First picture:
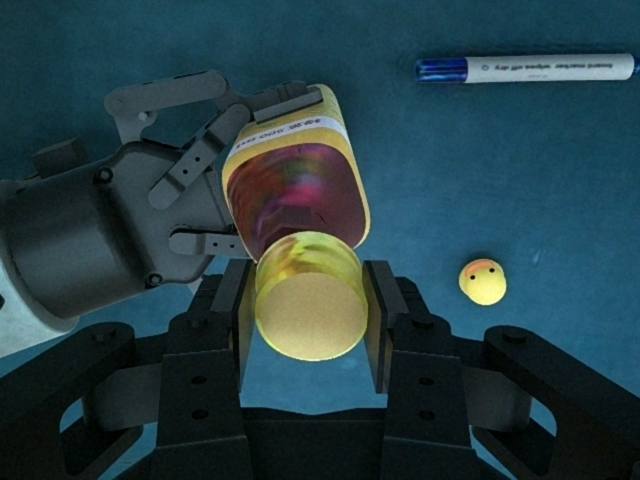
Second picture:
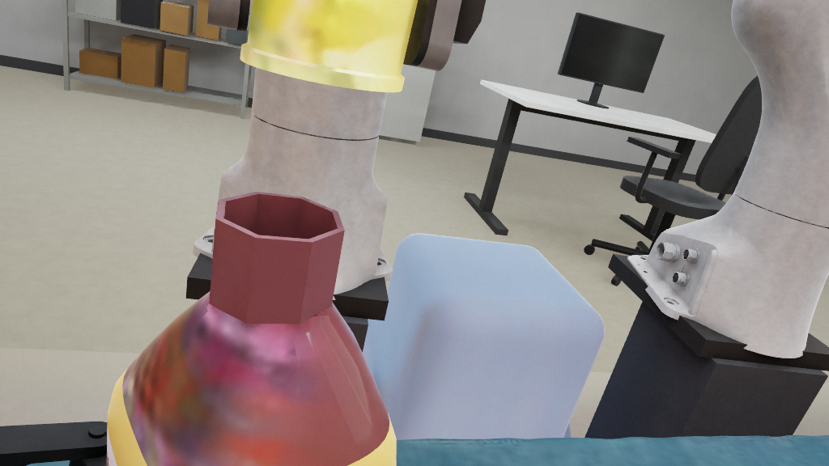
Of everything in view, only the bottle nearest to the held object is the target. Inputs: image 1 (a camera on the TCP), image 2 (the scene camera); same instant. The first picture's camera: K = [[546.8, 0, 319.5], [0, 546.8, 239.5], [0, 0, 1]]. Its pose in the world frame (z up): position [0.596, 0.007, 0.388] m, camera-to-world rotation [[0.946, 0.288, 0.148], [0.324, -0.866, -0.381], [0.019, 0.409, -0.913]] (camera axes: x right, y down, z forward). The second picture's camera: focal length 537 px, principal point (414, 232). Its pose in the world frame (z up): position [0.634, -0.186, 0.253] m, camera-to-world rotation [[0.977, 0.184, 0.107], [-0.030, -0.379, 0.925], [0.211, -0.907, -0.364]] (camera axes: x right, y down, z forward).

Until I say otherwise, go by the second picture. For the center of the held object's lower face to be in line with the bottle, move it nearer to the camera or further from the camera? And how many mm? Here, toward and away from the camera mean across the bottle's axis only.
Nearer, 7 mm
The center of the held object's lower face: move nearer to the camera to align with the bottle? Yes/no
Yes
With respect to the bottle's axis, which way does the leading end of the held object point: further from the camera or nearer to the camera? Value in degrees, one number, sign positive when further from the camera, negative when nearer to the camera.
-1
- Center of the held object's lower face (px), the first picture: (309, 279)
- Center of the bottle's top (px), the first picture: (292, 256)
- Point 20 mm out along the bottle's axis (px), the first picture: (291, 283)
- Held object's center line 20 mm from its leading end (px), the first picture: (310, 312)
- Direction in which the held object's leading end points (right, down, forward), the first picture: [-0.03, -0.40, 0.92]
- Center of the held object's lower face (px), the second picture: (323, 76)
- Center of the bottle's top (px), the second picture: (281, 214)
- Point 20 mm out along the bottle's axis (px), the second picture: (293, 122)
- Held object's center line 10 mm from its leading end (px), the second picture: (331, 26)
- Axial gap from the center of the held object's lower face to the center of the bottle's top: 29 mm
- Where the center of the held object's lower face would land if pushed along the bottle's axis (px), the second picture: (304, 205)
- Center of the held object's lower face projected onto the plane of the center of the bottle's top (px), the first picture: (309, 240)
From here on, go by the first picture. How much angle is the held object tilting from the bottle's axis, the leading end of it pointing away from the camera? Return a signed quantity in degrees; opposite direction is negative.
1
